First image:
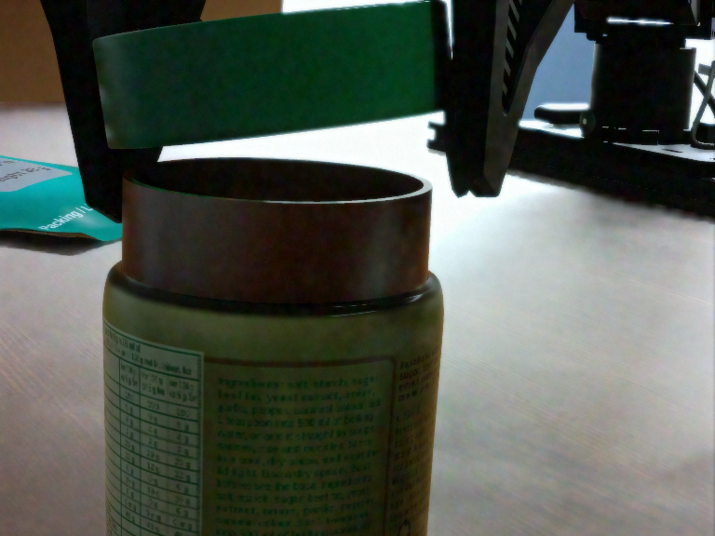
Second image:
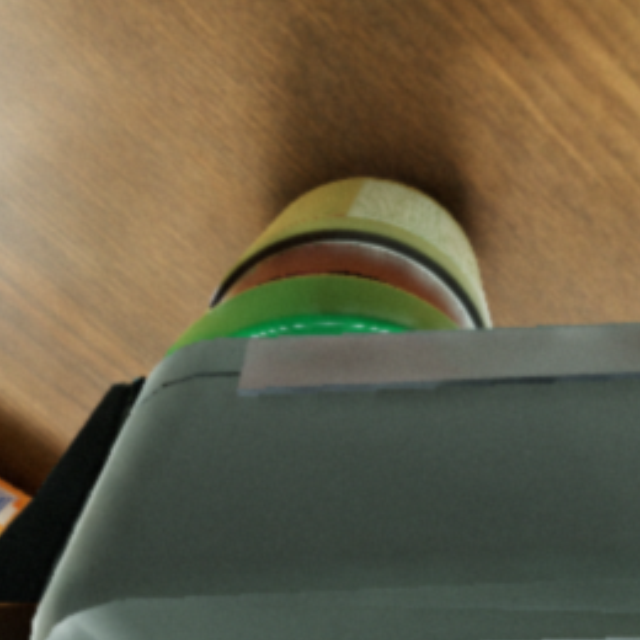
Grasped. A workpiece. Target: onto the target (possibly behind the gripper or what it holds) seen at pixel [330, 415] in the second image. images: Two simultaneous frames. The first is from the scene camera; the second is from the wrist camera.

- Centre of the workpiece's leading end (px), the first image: (283, 127)
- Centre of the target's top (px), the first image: (278, 177)
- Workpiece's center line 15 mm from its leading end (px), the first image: (273, 47)
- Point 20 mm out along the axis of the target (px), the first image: (282, 72)
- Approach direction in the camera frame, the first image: [-0.04, 0.98, 0.21]
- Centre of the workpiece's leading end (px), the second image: (323, 446)
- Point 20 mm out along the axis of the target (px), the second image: (315, 470)
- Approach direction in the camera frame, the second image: [0.14, -0.33, 0.93]
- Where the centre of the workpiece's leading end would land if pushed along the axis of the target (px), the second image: (330, 420)
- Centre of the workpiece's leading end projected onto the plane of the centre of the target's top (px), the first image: (281, 176)
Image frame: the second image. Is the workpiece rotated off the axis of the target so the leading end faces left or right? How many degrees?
Left, 9.3°
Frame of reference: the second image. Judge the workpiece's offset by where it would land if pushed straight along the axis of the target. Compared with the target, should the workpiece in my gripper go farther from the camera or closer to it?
It should go closer to the camera.
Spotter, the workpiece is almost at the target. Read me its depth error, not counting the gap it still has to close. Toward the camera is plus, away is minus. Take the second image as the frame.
-1.2 mm
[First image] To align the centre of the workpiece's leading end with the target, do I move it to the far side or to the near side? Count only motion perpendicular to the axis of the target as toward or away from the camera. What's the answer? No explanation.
Near side
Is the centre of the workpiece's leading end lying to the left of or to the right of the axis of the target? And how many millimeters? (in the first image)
Right, 0.5 mm
